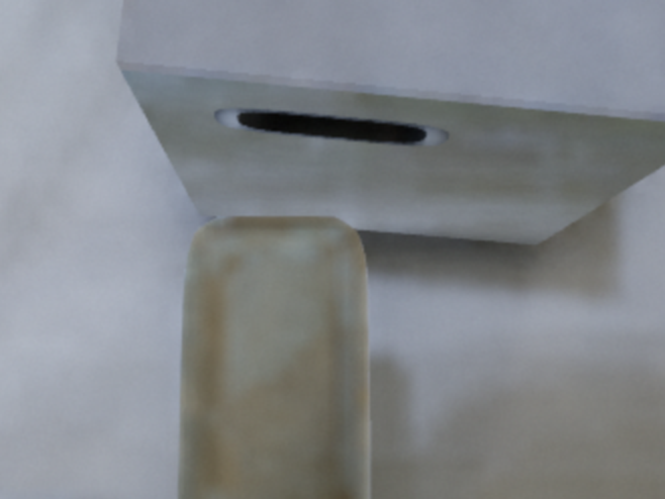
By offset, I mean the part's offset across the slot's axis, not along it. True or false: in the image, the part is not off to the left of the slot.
False
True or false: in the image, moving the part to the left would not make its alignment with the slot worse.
False
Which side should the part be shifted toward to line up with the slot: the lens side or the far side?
the far side
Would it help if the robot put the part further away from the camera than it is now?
Yes
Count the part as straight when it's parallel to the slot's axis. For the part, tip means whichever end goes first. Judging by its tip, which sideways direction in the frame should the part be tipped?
Right
